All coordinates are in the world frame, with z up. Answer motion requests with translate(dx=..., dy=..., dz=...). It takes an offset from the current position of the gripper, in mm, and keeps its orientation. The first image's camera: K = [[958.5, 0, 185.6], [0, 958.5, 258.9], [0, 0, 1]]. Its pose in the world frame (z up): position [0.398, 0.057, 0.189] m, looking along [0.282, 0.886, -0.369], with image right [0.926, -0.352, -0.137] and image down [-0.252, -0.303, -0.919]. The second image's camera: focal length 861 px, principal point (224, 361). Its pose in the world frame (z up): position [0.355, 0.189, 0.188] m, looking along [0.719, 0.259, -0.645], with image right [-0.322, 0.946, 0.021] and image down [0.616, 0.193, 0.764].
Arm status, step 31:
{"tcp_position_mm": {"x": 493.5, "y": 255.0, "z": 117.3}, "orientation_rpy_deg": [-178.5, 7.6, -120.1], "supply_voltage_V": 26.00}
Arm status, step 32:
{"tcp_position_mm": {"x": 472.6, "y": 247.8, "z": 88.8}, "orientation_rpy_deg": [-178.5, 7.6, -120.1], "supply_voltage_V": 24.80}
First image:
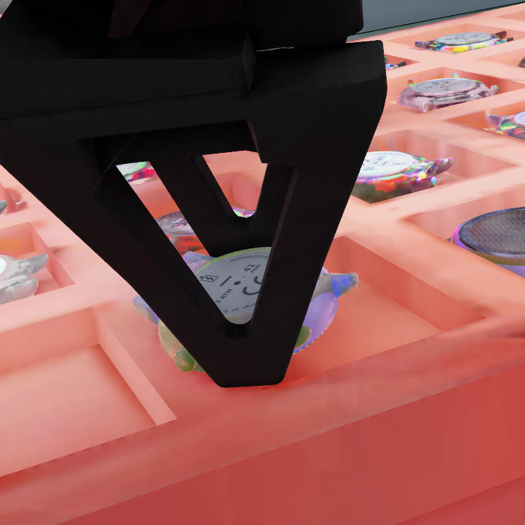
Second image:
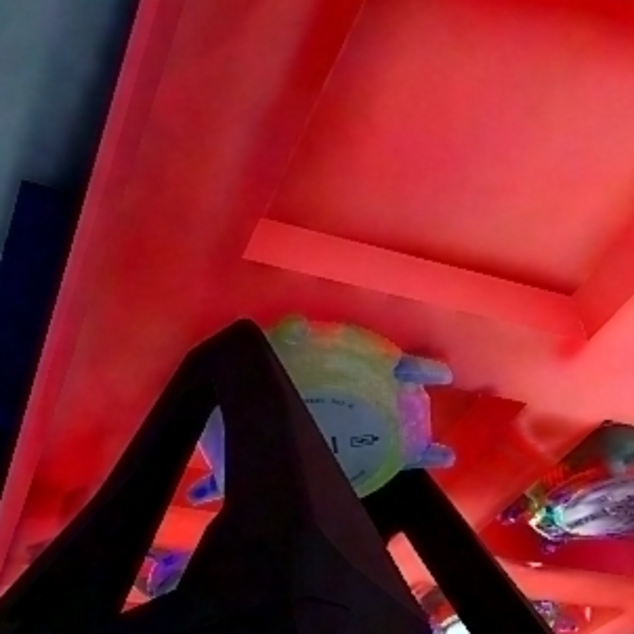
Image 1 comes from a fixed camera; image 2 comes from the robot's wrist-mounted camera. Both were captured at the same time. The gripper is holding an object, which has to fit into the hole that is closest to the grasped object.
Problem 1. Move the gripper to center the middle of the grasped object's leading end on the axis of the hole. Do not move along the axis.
translate(dx=20.9, dy=10.8, dz=0.0)
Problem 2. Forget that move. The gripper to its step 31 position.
translate(dx=20.9, dy=7.2, dz=28.5)
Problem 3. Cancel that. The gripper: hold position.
translate(dx=0.0, dy=0.0, dz=0.0)
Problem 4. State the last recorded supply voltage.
24.80 V
